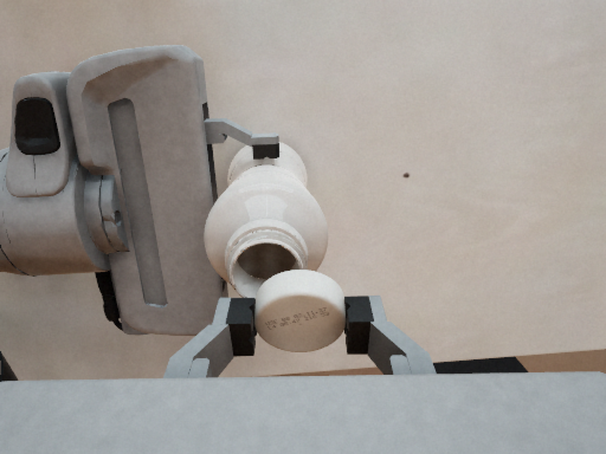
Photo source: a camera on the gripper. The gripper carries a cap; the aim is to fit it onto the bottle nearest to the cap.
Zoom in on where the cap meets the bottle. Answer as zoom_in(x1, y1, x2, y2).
zoom_in(180, 160, 380, 360)
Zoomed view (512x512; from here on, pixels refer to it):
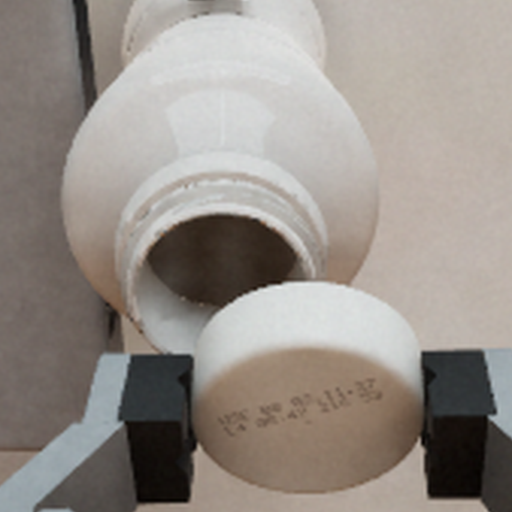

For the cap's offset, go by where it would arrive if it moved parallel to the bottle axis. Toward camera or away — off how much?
9 mm away from the camera.

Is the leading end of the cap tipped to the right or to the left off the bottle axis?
Right

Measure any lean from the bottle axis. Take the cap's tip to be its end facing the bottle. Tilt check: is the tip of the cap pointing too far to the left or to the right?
right

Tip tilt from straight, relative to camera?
15° toward the camera.
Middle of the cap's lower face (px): [307, 364]
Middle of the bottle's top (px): [221, 294]
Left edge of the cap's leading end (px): [194, 366]
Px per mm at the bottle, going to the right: 5.7
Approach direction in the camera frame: [-0.08, -0.36, 0.93]
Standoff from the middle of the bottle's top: 10 mm
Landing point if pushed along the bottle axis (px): [303, 335]
